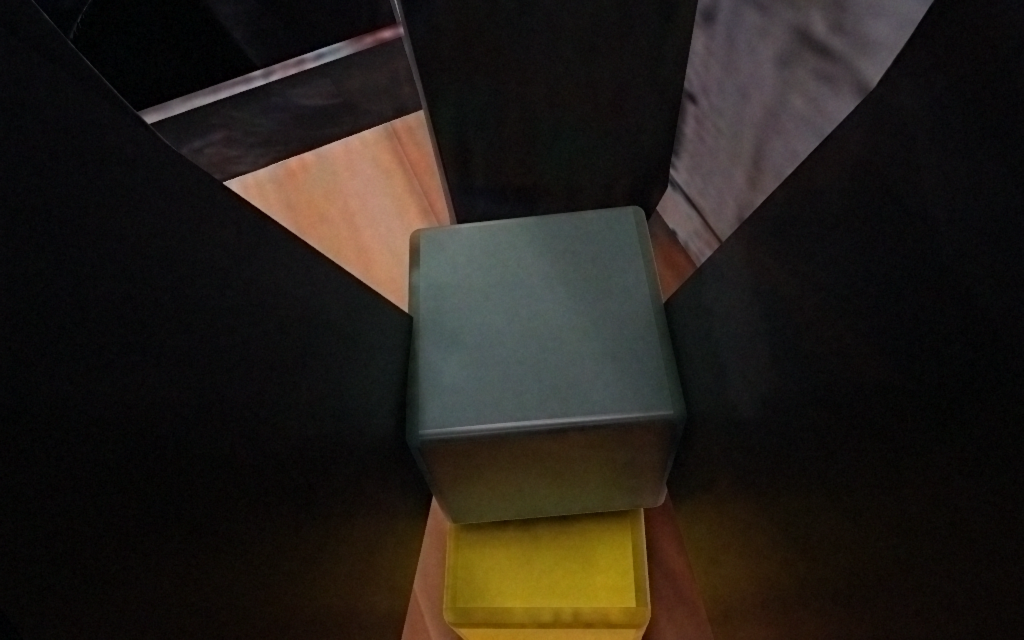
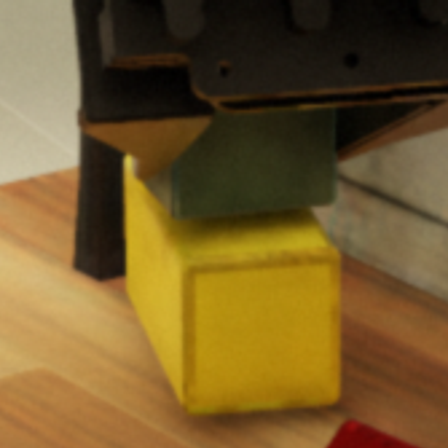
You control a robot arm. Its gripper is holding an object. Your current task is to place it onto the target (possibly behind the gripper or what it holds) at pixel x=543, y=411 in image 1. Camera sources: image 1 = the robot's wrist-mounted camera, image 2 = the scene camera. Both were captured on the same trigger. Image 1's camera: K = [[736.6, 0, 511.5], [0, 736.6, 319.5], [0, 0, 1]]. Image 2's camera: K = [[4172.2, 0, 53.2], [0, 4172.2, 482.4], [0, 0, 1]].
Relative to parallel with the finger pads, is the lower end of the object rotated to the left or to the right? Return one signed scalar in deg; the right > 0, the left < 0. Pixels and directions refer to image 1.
1
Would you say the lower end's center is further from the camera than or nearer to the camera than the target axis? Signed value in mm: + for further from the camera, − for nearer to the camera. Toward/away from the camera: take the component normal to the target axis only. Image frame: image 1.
-2
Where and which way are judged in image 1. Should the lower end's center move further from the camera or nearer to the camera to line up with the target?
Further
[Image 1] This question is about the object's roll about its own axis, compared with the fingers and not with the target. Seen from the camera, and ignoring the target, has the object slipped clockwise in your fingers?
No
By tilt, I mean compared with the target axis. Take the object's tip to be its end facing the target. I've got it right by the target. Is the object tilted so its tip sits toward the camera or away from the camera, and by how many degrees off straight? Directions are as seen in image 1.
Tip toward the camera, 2°
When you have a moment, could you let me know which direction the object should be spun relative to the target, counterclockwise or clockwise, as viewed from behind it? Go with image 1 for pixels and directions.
Clockwise
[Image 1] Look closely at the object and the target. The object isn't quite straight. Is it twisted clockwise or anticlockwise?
anticlockwise
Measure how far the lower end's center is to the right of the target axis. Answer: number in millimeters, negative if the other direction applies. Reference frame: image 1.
0
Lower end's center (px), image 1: (545, 420)
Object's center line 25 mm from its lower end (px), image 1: (535, 330)
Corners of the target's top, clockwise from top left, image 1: (462, 253), (623, 247), (651, 623), (440, 622)
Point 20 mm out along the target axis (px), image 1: (535, 349)
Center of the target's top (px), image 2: (228, 197)
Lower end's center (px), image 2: (233, 190)
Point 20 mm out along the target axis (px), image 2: (228, 89)
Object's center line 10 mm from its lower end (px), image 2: (232, 136)
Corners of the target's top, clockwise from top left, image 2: (123, 148), (271, 138), (341, 249), (182, 261)
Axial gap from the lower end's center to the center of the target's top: 2 mm
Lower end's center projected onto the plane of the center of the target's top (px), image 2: (233, 201)
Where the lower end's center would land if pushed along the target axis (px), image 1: (546, 425)
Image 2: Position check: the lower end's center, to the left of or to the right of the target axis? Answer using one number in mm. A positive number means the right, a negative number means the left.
1
